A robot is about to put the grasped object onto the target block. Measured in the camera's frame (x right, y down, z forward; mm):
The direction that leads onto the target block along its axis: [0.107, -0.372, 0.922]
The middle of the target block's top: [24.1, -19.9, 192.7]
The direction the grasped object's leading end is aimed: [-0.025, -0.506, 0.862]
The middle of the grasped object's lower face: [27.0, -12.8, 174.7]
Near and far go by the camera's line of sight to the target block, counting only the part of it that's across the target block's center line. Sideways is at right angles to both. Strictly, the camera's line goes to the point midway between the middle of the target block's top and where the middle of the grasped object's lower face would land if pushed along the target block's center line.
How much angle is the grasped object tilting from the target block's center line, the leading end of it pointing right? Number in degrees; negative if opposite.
-6

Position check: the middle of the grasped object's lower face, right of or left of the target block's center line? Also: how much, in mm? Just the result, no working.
Right, 5 mm

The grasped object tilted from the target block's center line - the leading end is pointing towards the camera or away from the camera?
Towards
